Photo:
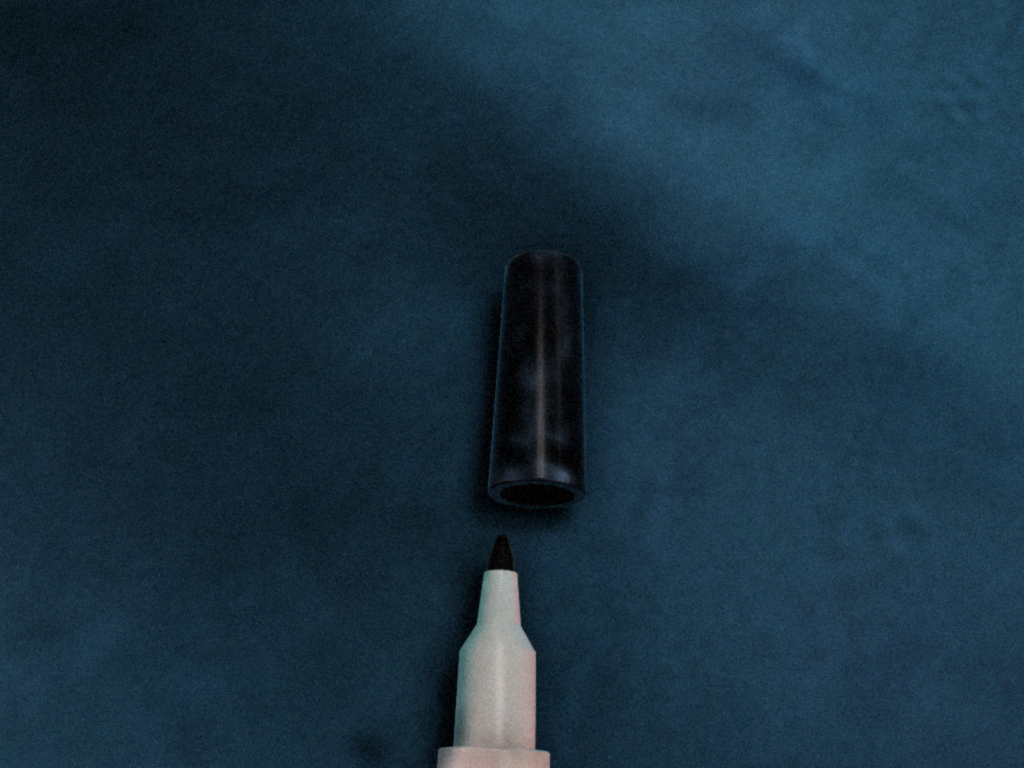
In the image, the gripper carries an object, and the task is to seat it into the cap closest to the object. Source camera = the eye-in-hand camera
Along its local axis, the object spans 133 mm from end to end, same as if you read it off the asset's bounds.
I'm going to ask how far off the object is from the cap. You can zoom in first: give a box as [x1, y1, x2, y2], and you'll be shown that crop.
[330, 410, 660, 740]
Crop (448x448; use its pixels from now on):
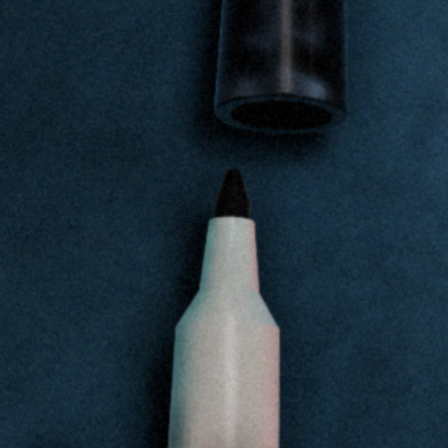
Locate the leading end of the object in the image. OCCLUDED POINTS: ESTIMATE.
[233, 170]
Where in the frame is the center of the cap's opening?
[281, 115]
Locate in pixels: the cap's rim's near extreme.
[282, 100]
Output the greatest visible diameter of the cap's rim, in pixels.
102
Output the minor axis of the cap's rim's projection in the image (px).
29
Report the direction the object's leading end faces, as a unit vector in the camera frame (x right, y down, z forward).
[0.03, -0.92, 0.39]
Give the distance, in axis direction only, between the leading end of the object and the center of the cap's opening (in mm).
8
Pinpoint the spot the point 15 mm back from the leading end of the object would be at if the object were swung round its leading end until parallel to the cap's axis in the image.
[228, 301]
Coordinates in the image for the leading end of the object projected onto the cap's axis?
[279, 181]
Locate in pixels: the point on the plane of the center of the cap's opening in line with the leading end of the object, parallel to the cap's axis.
[236, 104]
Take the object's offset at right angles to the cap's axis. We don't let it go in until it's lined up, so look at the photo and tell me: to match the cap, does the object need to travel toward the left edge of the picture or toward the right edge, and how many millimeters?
Toward the right edge, 5 mm
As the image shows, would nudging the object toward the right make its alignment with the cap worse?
No
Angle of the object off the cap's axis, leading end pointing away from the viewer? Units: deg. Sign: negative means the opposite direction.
0
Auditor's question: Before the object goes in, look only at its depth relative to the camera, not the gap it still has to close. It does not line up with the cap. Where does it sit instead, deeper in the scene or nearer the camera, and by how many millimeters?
Nearer the camera, 4 mm
